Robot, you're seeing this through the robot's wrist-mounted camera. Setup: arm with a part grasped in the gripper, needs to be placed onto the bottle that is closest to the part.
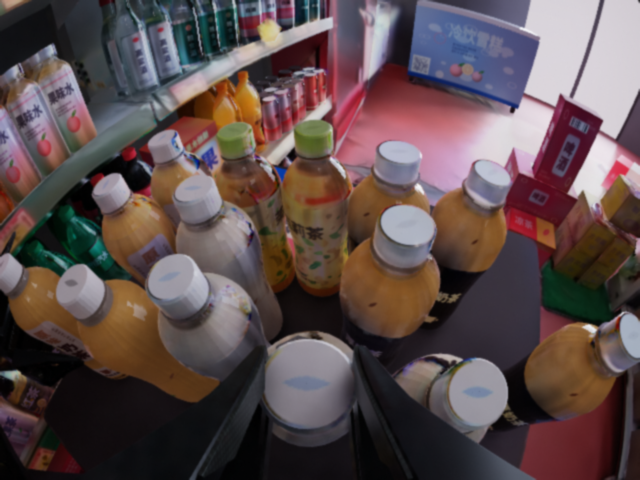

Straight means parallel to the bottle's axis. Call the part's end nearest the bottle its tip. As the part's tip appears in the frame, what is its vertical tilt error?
Tip tilted down
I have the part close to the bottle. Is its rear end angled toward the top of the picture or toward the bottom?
Top
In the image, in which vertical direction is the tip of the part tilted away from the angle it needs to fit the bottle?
Down
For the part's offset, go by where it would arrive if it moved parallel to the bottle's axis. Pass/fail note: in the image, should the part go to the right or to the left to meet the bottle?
To the left
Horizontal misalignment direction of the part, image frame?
right
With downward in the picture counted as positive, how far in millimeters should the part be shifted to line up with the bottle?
-14 mm
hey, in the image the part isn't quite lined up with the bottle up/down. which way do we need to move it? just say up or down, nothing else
up
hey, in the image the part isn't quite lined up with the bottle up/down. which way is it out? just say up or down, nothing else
down
